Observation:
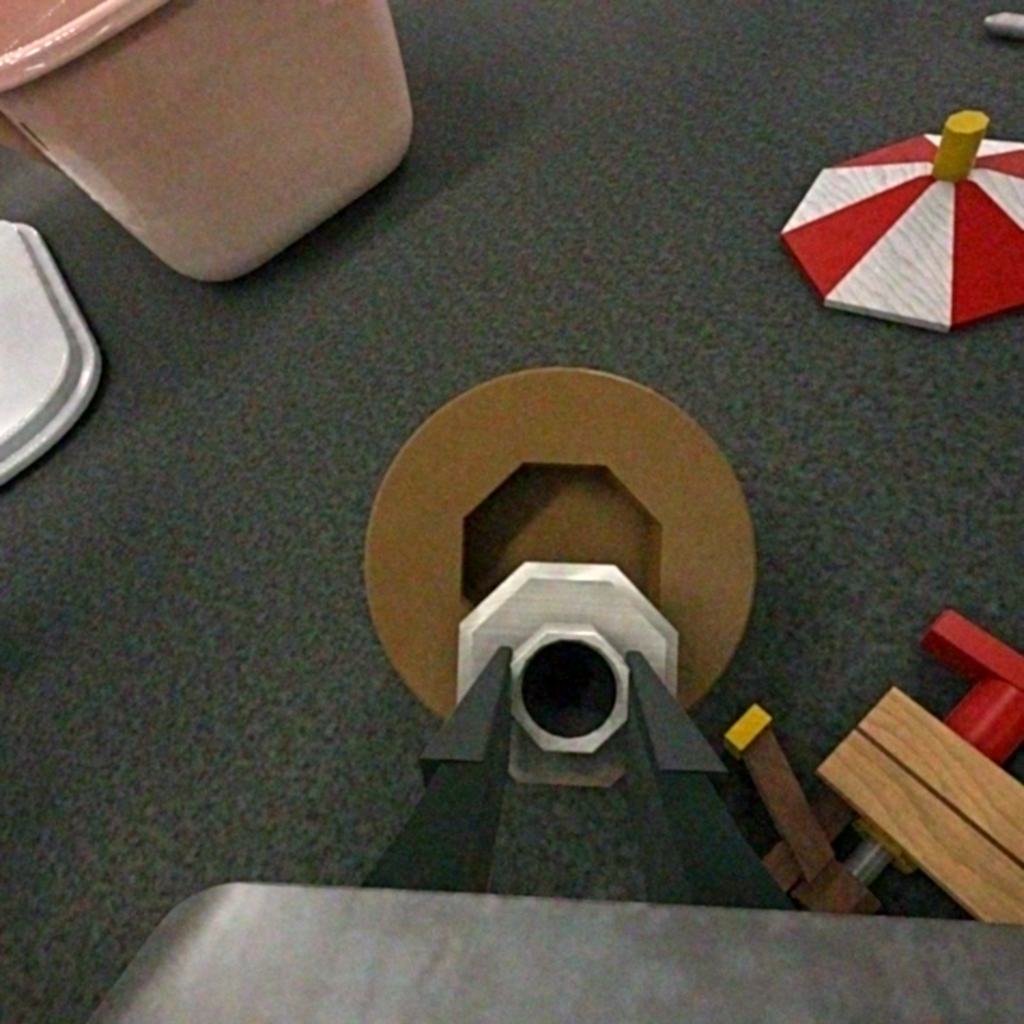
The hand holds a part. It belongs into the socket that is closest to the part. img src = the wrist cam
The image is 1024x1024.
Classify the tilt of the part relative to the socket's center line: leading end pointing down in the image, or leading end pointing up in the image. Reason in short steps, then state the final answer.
Leading end at [565, 668]
20 mm back along its center line: [568, 688]
If it were straight, that would be at [575, 692]
The difference has a component of 4.1 px up in the image
At about 5.29 px/mm, that's 4.1 / 5.29 = 0.8 mm
Its rear end leans asin(0.8 / 20) = 2° that way, so its leading end points down in the image
Answer: down

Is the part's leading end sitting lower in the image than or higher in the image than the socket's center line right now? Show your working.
Leading end at [565, 668], socket at [561, 563]
Gap along the axis ≈ 20.6 mm
Pushed straight in, it lands at [557, 649]
Its miss has a component of 86.2 px down in the image
Scale that way ≈ 3.97 px/mm
Offset = 86.2 / 3.97 = 21.7 mm
Answer: lower

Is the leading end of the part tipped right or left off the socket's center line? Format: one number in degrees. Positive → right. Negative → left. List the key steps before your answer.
Leading end at [565, 668]
20 mm back along its center line: [568, 688]
If it were straight, that would be at [575, 692]
The difference has a component of 6.9 px left
At about 5.27 px/mm, that's 6.9 / 5.27 = 1.3 mm
Its rear end leans asin(1.3 / 20) = 4° that way, so its leading end points right
Answer: 4

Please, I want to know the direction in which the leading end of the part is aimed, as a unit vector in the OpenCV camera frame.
[0.05, 0.05, 1.00]

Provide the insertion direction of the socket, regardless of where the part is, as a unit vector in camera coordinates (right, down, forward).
[-0.01, 0.01, 1.00]

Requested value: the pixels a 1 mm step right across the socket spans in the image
4.0

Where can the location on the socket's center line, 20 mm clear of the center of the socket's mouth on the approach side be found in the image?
[569, 569]

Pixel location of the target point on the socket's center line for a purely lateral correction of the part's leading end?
[569, 569]
